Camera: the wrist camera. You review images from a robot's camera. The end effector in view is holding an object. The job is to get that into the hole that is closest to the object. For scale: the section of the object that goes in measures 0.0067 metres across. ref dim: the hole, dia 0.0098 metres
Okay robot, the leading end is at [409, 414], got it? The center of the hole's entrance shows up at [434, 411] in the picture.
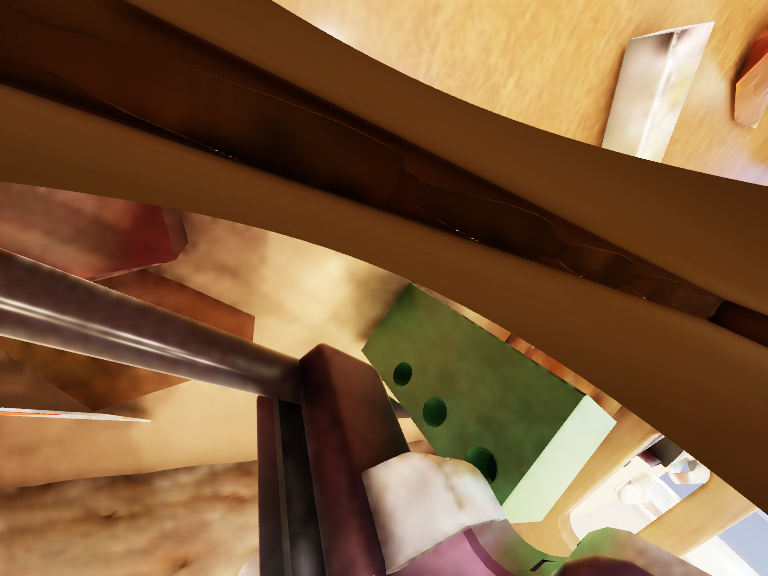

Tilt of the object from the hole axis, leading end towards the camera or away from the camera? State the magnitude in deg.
7° away

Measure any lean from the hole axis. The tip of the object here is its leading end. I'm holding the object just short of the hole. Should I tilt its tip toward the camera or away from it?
Toward the camera.

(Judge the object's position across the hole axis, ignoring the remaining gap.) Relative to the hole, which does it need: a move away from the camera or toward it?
toward

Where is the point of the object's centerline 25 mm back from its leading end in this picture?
[361, 400]

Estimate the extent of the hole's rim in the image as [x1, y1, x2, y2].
[422, 396, 446, 427]

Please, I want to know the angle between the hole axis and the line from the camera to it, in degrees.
35

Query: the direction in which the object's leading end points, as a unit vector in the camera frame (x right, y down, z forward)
[0.58, 0.46, 0.68]

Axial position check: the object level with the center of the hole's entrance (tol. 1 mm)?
No

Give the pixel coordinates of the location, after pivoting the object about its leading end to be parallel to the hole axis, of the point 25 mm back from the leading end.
[353, 397]

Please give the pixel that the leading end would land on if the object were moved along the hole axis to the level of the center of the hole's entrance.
[425, 419]

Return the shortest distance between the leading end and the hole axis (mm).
4.3
